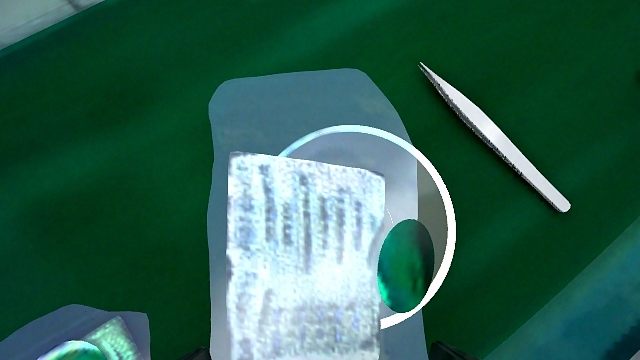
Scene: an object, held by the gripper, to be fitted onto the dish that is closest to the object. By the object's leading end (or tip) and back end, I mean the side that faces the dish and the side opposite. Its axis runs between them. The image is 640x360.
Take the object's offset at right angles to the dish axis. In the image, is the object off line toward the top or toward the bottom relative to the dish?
Toward the bottom
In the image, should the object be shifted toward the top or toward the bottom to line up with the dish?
Toward the top
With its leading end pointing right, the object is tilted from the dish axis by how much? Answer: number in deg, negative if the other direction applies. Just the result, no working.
-1
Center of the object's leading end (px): (318, 225)
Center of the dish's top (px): (353, 219)
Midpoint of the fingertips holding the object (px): (318, 354)
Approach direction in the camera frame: [-0.01, 0.24, 0.97]
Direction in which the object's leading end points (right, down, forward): [-0.02, 0.23, 0.97]
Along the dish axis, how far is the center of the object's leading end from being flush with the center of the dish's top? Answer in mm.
Hard to tell when looking along the axis: roughly 0 to 9 mm. A side view would help.
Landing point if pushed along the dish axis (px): (318, 225)
